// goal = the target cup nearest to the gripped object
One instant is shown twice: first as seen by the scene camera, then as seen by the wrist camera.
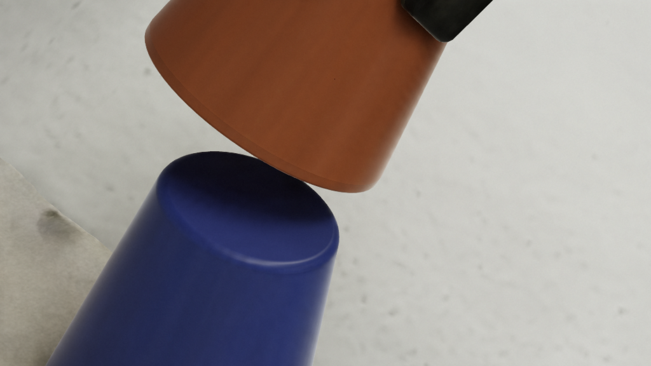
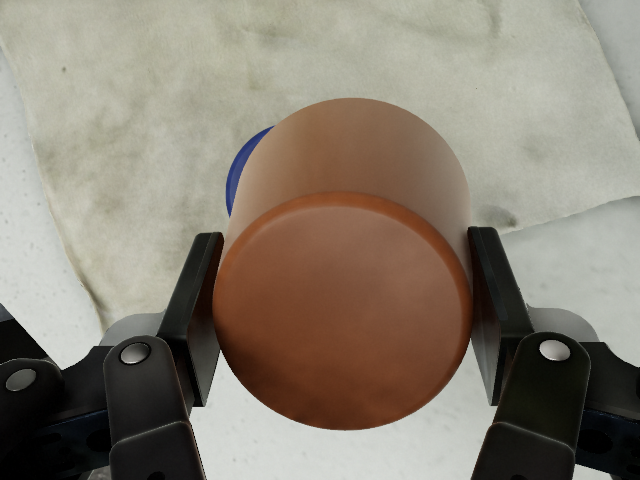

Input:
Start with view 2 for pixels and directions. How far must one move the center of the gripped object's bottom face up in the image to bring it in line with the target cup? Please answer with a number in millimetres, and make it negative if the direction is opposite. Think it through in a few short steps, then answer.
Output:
Leading end at [351, 216], target cup at [295, 192]
Gap along the axis ≈ 18.3 mm
Pushed straight on, it lands at [352, 217]
Its miss has a component of 24.9 px down in the image
Scale that way ≈ 2.72 px/mm
Offset = 24.9 / 2.72 = 9.2 mm
So: 9.2

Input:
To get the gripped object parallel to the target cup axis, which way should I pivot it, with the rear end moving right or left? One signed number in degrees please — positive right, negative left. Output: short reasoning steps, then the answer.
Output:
Leading end at [351, 216]
50 mm back along its center line: [345, 268]
If it were straight, that would be at [346, 210]
The difference has a component of 0.9 px left
At about 3.97 px/mm, that's 0.9 / 3.97 = 0.2 mm
Its rear end leans asin(0.2 / 50) = 0° that way
So: 0

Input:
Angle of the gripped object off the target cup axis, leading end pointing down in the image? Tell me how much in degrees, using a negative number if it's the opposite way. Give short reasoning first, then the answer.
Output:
Leading end at [351, 216]
50 mm back along its center line: [345, 268]
If it were straight, that would be at [346, 210]
The difference has a component of 57.2 px down in the image
At about 3.97 px/mm, that's 57.2 / 3.97 = 14.4 mm
Its rear end leans asin(14.4 / 50) = 17° that way, so its leading end points up in the image
So: -17

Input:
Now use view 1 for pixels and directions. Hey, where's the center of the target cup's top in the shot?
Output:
[250, 205]

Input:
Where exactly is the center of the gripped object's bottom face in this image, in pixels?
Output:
[261, 105]

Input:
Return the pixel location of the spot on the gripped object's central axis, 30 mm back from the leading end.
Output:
[319, 21]

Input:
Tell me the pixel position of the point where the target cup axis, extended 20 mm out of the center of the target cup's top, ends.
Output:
[273, 148]

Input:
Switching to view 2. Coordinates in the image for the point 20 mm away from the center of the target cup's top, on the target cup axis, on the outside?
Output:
[288, 188]

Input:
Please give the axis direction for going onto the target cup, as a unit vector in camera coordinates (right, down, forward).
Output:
[0.08, -0.01, 1.00]

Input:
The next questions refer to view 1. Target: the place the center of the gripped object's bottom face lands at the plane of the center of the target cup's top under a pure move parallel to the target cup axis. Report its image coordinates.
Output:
[241, 157]

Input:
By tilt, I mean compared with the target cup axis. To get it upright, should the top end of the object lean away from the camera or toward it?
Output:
toward

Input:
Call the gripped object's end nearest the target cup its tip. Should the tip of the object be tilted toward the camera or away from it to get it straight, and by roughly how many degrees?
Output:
Away from the camera, 11°

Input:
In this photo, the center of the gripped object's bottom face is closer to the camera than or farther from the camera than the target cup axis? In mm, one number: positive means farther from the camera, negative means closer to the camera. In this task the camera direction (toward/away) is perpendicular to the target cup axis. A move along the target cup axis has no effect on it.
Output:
21.9

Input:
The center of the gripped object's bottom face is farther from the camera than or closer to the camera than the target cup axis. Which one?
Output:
farther
